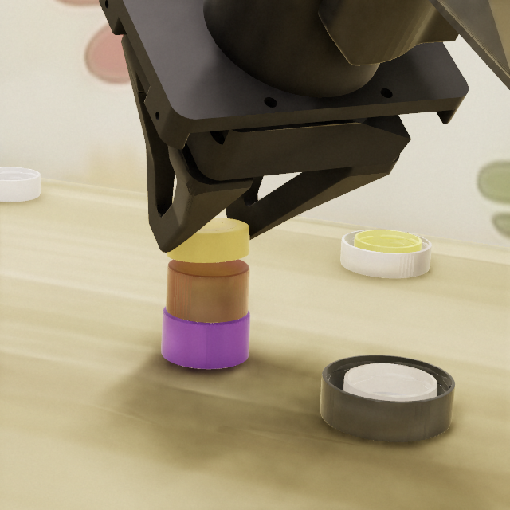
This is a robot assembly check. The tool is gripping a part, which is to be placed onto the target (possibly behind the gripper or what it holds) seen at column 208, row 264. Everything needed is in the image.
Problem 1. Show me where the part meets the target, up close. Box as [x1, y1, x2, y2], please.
[140, 170, 290, 320]
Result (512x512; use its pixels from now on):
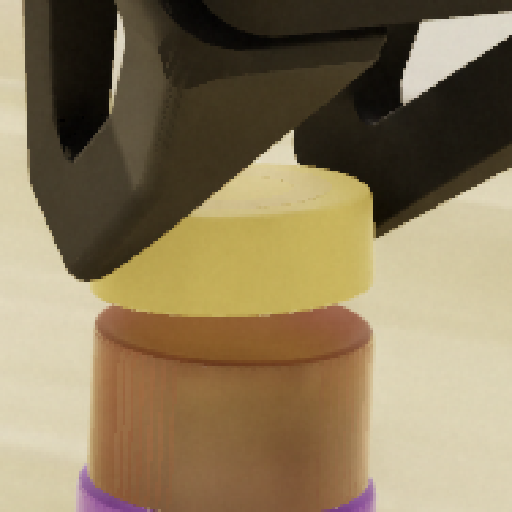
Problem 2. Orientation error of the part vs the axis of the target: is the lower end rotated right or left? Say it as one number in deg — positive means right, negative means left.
3
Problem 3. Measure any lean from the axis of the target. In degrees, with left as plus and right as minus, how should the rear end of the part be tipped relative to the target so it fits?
-3°
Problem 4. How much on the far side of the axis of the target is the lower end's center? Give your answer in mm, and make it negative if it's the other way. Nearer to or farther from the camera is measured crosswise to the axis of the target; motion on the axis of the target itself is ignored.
-0.9
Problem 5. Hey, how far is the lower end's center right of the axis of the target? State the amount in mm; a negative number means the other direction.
-0.4
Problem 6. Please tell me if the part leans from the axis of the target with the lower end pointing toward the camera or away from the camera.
Toward
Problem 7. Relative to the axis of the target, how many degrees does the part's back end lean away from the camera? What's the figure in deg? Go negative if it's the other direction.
3
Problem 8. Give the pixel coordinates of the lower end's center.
(232, 285)
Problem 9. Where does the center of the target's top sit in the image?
(234, 322)
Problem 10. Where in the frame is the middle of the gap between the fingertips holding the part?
(196, 214)
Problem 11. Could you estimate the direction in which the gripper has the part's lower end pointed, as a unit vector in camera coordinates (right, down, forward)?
[0.02, 0.98, 0.22]
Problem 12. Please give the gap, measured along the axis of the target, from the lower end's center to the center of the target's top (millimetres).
4.3 mm
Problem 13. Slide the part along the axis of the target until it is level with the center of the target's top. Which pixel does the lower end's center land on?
(230, 324)
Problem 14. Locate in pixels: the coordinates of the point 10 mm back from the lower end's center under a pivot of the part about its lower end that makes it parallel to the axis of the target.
(235, 192)
